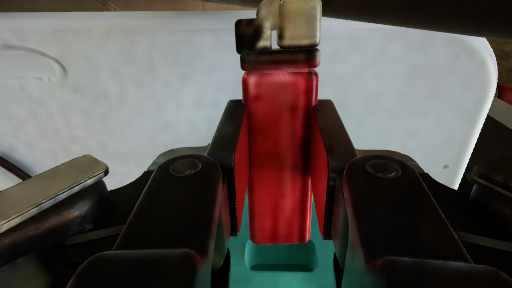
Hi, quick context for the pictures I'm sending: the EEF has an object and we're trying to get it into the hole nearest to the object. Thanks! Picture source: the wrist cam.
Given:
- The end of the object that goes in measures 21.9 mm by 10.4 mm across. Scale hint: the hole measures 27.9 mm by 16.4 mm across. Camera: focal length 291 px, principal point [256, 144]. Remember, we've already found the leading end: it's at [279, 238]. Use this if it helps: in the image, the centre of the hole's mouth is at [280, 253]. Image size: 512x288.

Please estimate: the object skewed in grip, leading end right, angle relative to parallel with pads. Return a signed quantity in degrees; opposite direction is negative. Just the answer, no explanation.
1

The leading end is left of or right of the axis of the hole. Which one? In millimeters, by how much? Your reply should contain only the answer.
Left, 0.3 mm

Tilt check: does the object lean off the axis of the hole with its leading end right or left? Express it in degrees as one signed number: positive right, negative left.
0

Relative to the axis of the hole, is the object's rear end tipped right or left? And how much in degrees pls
0 degrees

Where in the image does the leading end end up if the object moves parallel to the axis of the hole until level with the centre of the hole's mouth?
[279, 258]

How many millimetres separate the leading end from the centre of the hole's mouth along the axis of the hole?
10.7 mm

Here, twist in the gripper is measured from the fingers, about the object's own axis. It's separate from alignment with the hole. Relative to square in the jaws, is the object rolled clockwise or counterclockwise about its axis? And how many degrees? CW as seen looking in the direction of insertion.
Counterclockwise, 2 degrees

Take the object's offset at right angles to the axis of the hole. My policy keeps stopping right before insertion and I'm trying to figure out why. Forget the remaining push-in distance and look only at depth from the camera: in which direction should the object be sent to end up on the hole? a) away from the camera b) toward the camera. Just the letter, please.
a

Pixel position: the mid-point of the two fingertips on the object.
[279, 128]

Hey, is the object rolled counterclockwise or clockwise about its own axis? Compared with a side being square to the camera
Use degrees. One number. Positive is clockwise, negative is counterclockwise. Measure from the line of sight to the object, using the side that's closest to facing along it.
-1

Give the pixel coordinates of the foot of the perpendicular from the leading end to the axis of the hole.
[279, 233]

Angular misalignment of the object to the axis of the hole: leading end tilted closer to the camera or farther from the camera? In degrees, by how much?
Closer, 8 degrees

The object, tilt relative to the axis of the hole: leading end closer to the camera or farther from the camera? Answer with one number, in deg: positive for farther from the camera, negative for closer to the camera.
-8

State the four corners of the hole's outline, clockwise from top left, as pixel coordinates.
[247, 237], [314, 237], [319, 272], [242, 270]

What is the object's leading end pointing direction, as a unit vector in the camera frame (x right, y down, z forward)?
[0.05, 0.93, 0.36]

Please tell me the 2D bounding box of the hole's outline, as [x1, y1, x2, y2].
[242, 237, 319, 272]
